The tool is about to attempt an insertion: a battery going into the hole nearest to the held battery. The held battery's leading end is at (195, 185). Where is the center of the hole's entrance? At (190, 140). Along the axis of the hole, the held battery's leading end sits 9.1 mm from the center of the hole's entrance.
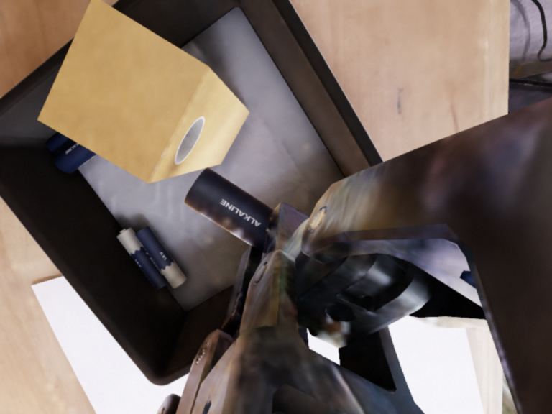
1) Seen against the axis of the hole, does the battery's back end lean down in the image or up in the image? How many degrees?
down, 2°
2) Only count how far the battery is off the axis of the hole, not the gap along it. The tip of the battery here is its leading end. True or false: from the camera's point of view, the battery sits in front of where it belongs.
True
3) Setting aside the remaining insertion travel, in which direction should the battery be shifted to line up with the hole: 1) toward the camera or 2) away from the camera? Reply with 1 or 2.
2
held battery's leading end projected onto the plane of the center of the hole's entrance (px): (170, 170)
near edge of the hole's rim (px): (185, 136)
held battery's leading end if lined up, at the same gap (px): (214, 155)
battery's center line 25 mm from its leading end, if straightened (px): (261, 223)
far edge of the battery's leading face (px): (198, 185)
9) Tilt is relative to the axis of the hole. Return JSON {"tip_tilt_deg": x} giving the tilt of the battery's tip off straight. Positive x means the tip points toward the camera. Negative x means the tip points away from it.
{"tip_tilt_deg": 2}
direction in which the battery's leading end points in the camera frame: [-0.84, -0.54, -0.11]
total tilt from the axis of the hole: 3°
